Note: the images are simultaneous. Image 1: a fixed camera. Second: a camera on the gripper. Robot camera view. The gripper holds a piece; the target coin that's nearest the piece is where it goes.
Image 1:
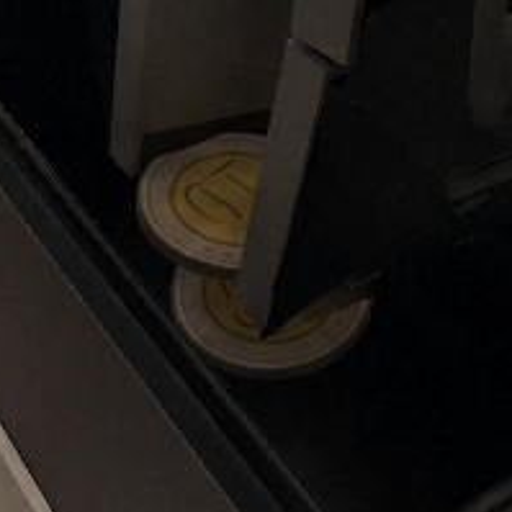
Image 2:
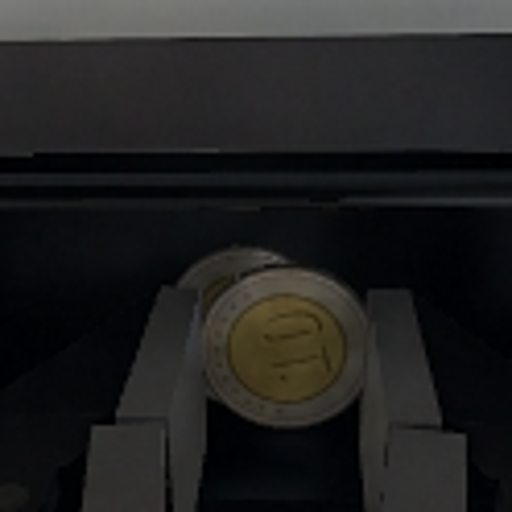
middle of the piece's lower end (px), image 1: [237, 207]
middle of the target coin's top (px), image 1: [269, 286]
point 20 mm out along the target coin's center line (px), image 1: [263, 188]
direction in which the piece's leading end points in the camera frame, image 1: [0.02, 0.68, 0.74]
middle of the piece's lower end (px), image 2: [286, 345]
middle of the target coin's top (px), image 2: [244, 329]
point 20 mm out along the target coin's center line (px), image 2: [234, 359]
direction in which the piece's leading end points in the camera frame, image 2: [0.06, -0.42, 0.91]
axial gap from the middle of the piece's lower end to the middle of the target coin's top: 0.0095 m
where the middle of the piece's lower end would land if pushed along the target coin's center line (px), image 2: [288, 331]
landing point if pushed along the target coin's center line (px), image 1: [241, 251]
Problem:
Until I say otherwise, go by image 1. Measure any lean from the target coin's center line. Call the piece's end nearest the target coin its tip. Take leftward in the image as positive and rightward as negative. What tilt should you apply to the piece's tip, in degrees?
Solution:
-10°
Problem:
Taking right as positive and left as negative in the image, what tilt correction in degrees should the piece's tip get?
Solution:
10°
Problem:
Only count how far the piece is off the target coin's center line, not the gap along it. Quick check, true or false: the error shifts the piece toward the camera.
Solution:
False
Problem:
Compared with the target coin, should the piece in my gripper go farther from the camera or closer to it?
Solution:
It should go closer to the camera.
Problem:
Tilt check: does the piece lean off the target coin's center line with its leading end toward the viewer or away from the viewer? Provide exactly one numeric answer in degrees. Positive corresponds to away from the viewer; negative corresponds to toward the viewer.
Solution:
-6
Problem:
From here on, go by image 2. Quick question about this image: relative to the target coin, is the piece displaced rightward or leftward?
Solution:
It's displaced rightward.
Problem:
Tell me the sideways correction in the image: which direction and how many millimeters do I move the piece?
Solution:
Left, 7.1 mm
